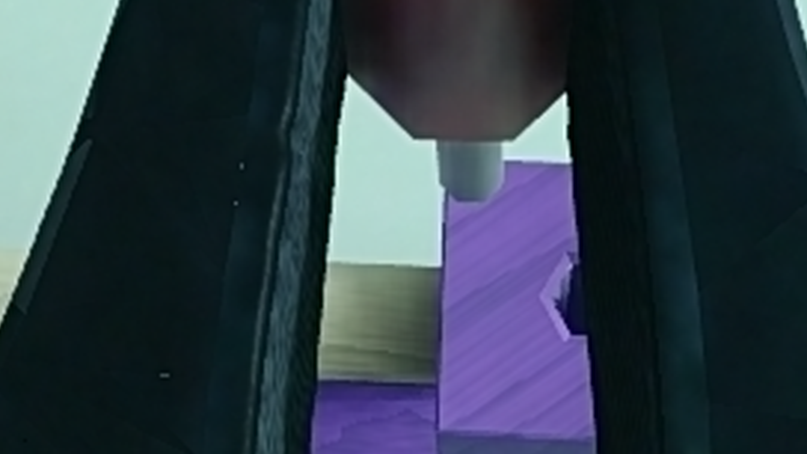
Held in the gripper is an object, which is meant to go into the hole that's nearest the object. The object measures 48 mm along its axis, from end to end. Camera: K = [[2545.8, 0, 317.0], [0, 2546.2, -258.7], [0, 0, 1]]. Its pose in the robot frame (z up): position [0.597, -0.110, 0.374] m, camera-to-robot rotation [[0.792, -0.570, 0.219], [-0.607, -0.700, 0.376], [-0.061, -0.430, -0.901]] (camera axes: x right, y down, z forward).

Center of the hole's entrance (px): (591, 297)
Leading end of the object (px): (471, 188)
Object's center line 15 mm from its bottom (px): (467, 99)
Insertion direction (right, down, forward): [0.06, 0.43, 0.90]
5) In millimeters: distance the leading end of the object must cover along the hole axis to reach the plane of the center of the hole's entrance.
Can't tell exactly when looking along the axis: probably 32 to 54 mm. A look from the side would settle it.
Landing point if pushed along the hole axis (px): (475, 333)
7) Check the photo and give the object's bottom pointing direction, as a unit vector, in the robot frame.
[-0.04, -0.07, -1.00]
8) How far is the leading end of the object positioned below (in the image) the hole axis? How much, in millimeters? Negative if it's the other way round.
3
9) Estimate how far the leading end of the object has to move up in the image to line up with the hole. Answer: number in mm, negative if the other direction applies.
3
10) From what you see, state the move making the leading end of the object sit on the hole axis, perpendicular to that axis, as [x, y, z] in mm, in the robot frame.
[9.0, -3.5, 0.0]
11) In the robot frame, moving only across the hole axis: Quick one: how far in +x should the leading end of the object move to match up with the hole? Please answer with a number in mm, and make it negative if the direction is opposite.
9
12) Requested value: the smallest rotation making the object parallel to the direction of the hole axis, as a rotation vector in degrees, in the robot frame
[4, -3, 0]
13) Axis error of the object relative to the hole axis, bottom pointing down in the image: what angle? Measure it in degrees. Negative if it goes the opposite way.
5
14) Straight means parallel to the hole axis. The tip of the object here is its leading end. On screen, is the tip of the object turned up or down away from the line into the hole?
down
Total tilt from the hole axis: 5°
